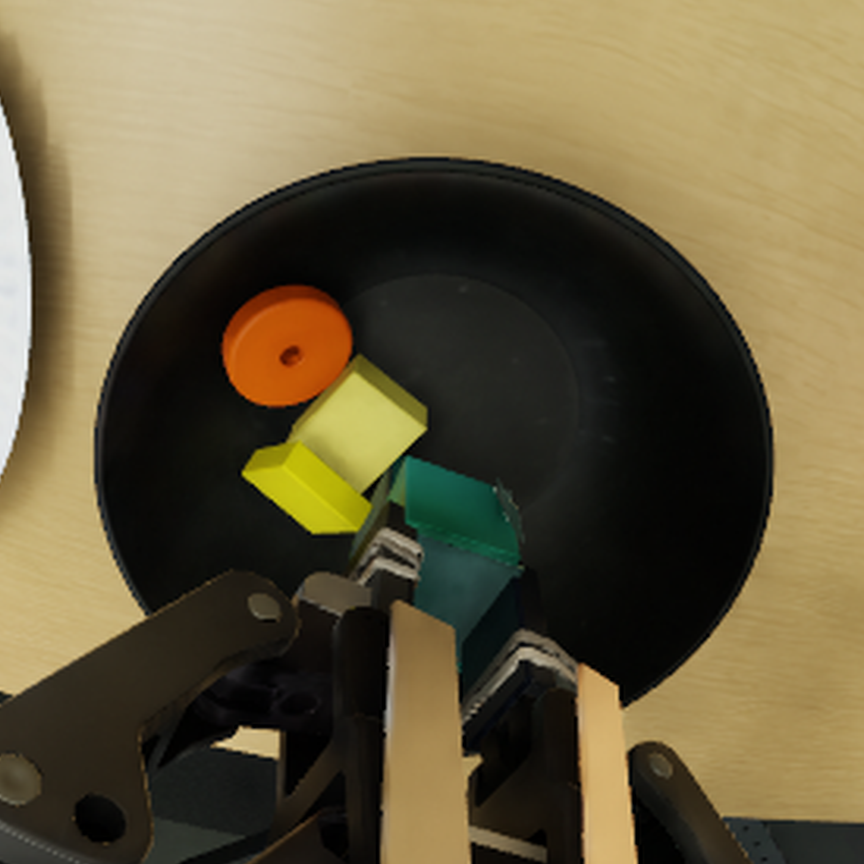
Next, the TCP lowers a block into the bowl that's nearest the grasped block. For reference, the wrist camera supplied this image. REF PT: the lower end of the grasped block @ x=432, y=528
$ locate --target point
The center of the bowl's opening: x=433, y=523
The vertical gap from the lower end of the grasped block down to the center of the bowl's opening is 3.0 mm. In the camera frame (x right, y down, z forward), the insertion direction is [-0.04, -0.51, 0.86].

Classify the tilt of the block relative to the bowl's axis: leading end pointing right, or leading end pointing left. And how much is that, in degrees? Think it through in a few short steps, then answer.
Leading end at x=432, y=528
20 mm back along its center line: x=434, y=577
If it were straight, that would be at x=430, y=578
The difference has a component of 3.6 px right
At about 4.61 px/mm, that's 3.6 / 4.61 = 0.8 mm
Its tail end leans asin(0.8 / 20) = 2° that way, so its leading end points left
So: Left, 2°
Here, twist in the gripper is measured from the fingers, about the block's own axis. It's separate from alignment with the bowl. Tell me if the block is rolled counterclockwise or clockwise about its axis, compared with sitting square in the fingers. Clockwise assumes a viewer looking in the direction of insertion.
Counterclockwise
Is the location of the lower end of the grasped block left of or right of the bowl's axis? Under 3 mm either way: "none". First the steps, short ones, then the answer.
Leading end at x=432, y=528, bowl at x=433, y=523
Gap along the axis ≈ 3.0 mm
Pushed straight in, it lands at x=432, y=521
Its miss has a component of 0.9 px left
Scale that way ≈ 4.15 px/mm
Offset = 0.9 / 4.15 = 0.2 mm
So: none
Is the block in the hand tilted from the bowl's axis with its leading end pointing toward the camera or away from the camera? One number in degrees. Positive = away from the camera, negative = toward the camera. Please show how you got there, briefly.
If it were straight, the block would be seen about 33° from end-on
It's seen about 32° from end-on
Its tail end leans 33 - 32 = 1° toward the camera, so its leading end points away from the camera
So: 1
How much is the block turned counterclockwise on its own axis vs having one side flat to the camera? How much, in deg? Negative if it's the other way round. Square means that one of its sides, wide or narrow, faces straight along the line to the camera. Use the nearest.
-25
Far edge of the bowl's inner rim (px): x=428, y=753
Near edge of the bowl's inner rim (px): x=445, y=170
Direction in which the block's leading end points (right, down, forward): [-0.08, -0.50, 0.86]
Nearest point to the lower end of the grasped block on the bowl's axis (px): x=433, y=530
